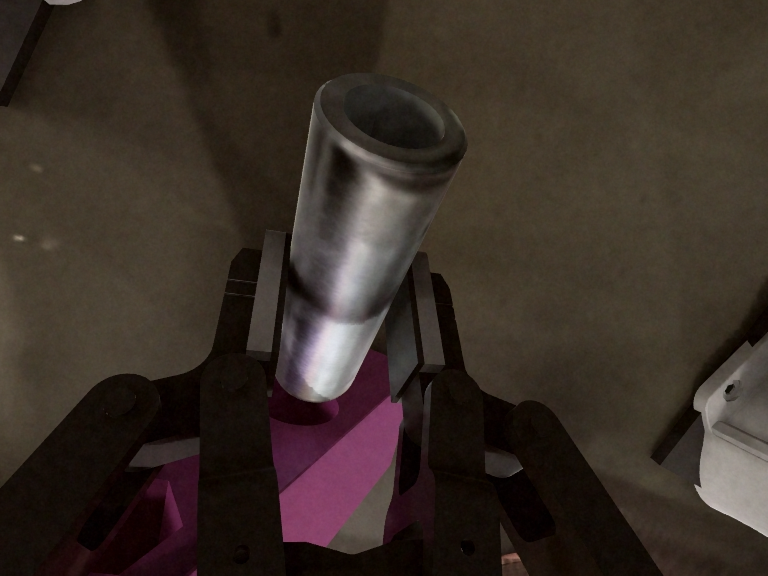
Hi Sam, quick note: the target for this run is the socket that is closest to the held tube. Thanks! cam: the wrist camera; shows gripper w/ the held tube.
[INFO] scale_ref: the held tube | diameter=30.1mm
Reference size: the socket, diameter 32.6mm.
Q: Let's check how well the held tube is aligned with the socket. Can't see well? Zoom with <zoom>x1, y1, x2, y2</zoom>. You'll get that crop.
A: <zoom>160, 60, 550, 450</zoom>
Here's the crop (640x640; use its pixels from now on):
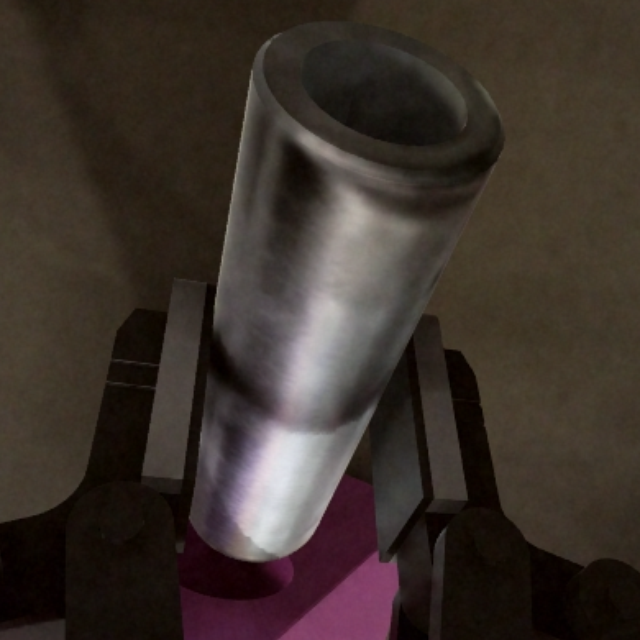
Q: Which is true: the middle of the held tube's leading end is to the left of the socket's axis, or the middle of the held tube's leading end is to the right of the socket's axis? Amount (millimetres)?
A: Right, 3.4 mm
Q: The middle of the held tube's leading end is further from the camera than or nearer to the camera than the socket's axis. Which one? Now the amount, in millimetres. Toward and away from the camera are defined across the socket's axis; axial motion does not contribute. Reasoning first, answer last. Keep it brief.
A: Leading end at [254, 498], socket at [225, 559]
Gap along the axis ≈ 19.5 mm
Pushed straight in, it lands at [236, 576]
Its miss has a component of 14.2 px nearer to the camera
Scale that way ≈ 2.26 px/mm
Offset = 14.2 / 2.26 = 6.3 mm
=> Nearer, 6.3 mm
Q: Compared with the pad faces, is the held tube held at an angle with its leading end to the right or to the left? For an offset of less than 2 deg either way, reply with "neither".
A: neither
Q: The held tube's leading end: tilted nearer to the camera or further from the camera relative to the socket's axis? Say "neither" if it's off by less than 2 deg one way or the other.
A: Further
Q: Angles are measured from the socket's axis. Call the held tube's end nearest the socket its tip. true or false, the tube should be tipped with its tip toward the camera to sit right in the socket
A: true
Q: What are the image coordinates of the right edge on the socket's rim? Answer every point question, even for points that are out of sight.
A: [293, 572]
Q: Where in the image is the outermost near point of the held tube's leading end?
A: [238, 562]
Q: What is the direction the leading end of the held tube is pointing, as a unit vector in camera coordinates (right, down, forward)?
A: [-0.26, 0.59, 0.76]
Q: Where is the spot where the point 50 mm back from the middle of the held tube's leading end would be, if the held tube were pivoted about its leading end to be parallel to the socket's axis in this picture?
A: [307, 278]
